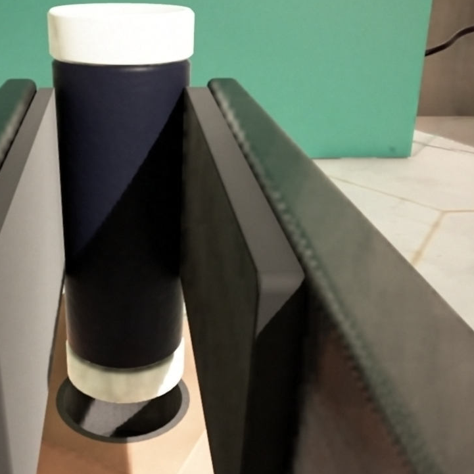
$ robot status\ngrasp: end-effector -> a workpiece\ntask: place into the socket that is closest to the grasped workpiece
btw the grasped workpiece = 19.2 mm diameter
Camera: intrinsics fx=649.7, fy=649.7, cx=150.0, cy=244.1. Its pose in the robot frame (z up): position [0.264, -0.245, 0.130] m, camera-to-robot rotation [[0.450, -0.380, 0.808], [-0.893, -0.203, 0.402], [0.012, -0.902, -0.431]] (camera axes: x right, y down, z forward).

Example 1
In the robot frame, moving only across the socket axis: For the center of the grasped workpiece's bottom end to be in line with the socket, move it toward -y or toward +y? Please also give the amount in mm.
1 mm +y
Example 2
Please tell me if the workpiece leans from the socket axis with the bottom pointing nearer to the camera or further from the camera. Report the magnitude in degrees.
1° nearer
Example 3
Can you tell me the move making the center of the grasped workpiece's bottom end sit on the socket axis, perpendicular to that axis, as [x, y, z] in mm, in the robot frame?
[1.6, 1.4, 0.0]
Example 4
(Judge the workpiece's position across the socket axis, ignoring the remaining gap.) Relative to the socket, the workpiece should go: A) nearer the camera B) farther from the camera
B
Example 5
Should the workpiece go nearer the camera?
No
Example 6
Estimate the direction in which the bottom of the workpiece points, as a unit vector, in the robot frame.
[-0.02, -0.02, -1.00]
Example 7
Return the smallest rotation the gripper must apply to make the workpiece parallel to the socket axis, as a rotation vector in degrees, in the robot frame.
[1, -1, 0]
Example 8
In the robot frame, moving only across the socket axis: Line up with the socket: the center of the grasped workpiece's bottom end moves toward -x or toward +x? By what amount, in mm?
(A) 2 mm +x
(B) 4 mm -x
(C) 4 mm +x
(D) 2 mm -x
A
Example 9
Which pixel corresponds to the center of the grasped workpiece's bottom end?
(125, 368)
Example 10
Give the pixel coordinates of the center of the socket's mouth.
(123, 396)
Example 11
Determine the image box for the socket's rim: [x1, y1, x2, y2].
[64, 361, 182, 437]
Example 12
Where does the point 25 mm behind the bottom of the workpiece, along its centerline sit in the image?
(123, 231)
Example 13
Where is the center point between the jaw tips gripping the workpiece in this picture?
(123, 184)
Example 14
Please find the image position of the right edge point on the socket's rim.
(182, 395)
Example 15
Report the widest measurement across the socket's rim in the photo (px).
118
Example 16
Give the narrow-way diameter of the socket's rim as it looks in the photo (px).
76
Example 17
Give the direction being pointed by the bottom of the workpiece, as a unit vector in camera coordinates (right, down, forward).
[-0.01, 0.91, 0.41]
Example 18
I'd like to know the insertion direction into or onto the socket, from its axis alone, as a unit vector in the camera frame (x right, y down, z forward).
[-0.01, 0.90, 0.43]
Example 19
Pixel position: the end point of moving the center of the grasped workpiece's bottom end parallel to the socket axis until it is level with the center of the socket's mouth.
(125, 403)
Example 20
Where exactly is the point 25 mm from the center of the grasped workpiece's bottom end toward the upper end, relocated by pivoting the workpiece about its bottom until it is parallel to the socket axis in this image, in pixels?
(124, 233)
